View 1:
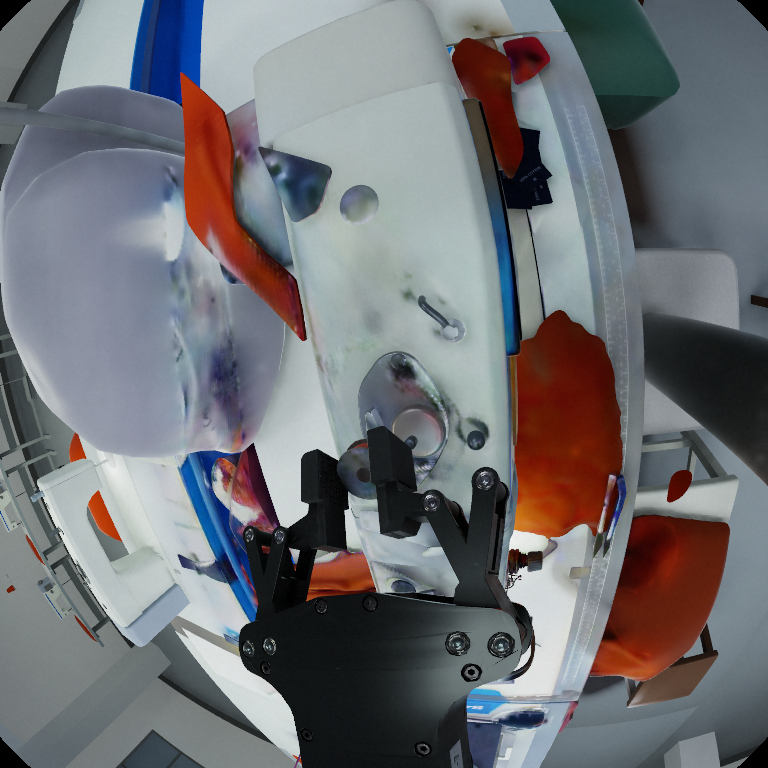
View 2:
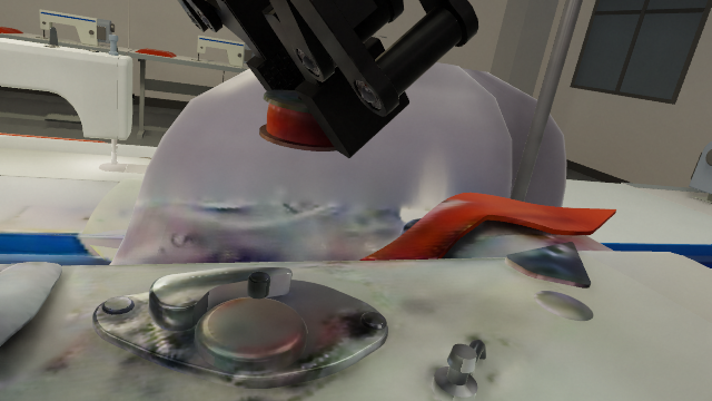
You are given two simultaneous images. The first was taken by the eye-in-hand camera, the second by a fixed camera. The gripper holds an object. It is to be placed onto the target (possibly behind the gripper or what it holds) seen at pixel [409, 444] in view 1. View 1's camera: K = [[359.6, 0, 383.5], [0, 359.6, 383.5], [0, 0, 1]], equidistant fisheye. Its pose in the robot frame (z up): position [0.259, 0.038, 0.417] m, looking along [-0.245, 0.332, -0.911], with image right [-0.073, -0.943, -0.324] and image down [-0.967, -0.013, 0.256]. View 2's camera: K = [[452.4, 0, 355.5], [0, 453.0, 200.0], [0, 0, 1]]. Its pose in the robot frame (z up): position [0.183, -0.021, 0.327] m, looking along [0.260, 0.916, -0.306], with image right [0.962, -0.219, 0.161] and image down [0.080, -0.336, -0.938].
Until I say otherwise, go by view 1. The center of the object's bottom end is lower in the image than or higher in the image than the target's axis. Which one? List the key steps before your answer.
Leading end at (372, 463), target at (409, 444)
Gap along the axis ≈ 34.9 mm
Pushed straight on, it lands at (399, 429)
Its miss has a component of 13.9 px up in the image
Scale that way ≈ 1.98 px/mm
Offset = 13.9 / 1.98 = 7.0 mm
Final answer: Higher
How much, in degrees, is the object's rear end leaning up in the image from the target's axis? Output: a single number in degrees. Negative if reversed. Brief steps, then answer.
Leading end at (372, 463)
10 mm back along its center line: (364, 477)
If it were straight, that would be at (362, 476)
The difference has a component of 0.5 px down in the image
At about 2.44 px/mm, that's 0.5 / 2.44 = 0.2 mm
Its rear end leans asin(0.2 / 10) = 1° that way, so its leading end points up in the image
Final answer: -1
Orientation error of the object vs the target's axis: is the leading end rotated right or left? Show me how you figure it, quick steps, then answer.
Leading end at (372, 463)
10 mm back along its center line: (364, 477)
If it were straight, that would be at (362, 476)
The difference has a component of 2.0 px right
At about 2.7 px/mm, that's 2.0 / 2.7 = 0.7 mm
Its rear end leans asin(0.7 / 10) = 4° that way, so its leading end points left
Final answer: Left
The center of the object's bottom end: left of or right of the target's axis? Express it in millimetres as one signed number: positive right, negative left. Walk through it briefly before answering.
Leading end at (372, 463), target at (409, 444)
Gap along the axis ≈ 34.9 mm
Pushed straight on, it lands at (399, 429)
Its miss has a component of 10.9 px left
Scale that way ≈ 2.11 px/mm
Offset = 10.9 / 2.11 = 5.2 mm
Final answer: -5.2
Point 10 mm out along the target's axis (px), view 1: (403, 454)
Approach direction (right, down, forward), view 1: [0.32, -0.26, 0.91]
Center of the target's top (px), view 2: (259, 275)
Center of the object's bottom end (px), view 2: (304, 137)
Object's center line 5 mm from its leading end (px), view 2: (306, 117)
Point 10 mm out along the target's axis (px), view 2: (263, 239)
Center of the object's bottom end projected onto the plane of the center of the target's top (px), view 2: (287, 268)
